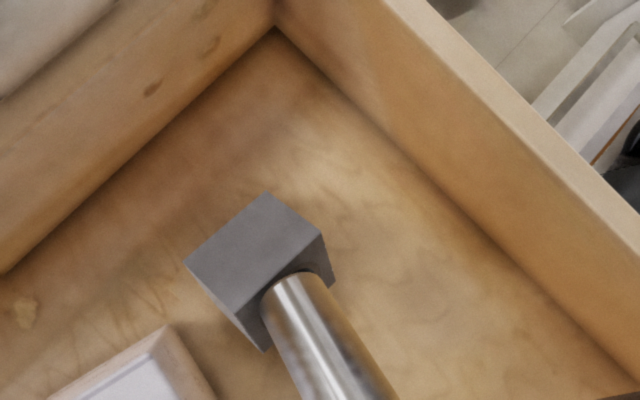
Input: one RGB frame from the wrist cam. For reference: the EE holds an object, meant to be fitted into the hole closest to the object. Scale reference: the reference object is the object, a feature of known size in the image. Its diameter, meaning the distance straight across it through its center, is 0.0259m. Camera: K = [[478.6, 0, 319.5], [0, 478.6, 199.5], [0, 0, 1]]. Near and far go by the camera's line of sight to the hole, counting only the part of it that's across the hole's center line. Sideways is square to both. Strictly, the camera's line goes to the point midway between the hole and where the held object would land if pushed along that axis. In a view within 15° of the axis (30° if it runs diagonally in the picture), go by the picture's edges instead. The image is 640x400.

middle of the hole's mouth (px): (291, 295)
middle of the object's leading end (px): (289, 295)
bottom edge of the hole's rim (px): (269, 321)
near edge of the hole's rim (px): (279, 284)
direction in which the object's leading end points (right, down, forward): [-0.46, -0.60, 0.65]
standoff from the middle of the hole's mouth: 6.1 mm
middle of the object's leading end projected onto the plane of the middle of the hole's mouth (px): (279, 285)
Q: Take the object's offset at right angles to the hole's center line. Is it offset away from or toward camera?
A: Toward
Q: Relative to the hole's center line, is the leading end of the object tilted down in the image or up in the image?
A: up
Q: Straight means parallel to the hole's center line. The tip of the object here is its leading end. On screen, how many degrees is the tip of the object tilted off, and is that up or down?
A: 15.1°, up
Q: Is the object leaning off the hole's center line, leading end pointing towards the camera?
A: no
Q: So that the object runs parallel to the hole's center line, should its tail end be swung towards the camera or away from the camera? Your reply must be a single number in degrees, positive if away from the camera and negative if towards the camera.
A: 7.1
